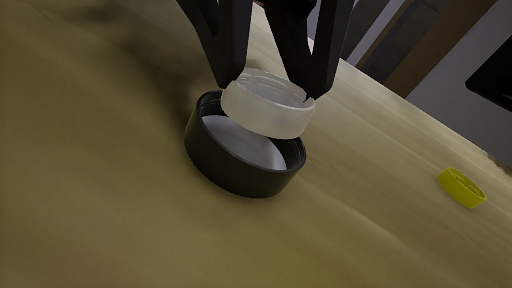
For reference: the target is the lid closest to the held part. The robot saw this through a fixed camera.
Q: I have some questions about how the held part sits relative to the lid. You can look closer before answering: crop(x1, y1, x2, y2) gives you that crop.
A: crop(140, 0, 340, 200)
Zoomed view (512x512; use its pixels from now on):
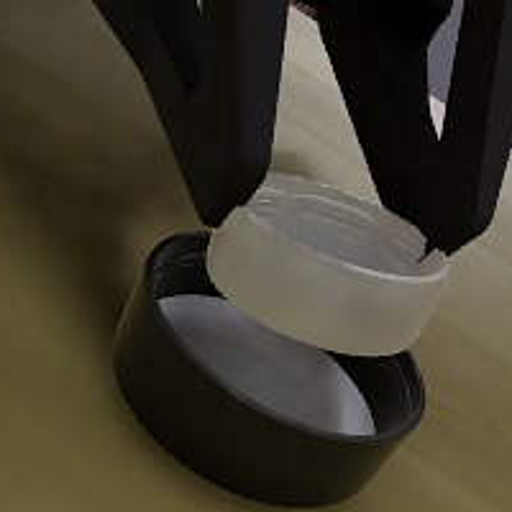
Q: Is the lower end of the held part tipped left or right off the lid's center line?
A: right
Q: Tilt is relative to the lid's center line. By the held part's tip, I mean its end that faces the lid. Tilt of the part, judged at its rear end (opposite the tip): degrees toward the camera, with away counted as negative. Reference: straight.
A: -2°
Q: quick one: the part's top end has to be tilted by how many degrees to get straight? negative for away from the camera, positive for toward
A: +2°
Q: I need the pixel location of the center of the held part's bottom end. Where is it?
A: (312, 295)
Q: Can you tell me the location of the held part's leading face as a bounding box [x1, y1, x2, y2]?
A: [203, 242, 415, 360]
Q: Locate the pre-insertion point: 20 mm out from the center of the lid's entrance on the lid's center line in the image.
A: (370, 202)
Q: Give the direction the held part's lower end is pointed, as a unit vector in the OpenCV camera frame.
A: [-0.33, 0.81, 0.49]
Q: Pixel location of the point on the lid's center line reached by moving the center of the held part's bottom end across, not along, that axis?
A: (311, 296)
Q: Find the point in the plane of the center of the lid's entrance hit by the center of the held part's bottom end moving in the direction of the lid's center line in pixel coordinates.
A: (295, 323)
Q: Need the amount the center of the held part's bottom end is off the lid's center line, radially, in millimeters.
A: 0
